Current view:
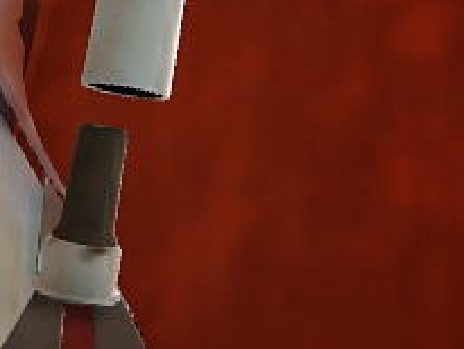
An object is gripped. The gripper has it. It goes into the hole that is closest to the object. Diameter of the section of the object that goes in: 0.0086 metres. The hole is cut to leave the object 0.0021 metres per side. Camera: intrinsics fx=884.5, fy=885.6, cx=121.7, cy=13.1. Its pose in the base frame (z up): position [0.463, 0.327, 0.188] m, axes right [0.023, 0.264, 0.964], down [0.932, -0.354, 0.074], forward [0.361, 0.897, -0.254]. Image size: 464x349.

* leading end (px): [104, 126]
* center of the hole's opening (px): [125, 91]
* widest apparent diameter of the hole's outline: 77 px
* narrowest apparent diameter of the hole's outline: 10 px
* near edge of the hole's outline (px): [126, 86]
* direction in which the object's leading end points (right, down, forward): [0.17, -0.98, 0.07]
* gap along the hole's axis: 6 mm
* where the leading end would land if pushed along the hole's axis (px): [110, 88]
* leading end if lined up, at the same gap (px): [118, 129]
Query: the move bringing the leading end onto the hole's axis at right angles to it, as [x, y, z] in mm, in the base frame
[0.5, 0.6, 2.3]
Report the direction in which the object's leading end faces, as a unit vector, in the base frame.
[-0.89, 0.46, 0.07]
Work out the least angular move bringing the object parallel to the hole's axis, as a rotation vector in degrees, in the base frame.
[-2, -2, -8]
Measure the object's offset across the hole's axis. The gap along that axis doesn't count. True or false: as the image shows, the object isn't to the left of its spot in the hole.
False
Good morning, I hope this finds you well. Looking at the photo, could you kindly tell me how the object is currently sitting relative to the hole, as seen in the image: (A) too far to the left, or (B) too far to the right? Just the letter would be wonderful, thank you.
A
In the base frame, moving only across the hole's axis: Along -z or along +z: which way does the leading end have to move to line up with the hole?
+z
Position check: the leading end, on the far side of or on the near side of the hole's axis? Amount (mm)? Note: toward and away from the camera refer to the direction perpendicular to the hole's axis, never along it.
Can't tell exactly from this view: somewhere between 2 mm to the near side and 11 mm to the far side. A closer look or another angle would help.
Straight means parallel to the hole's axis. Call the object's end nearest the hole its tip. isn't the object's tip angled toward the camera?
yes
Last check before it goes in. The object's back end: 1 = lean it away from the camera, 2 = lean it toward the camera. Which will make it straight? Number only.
2
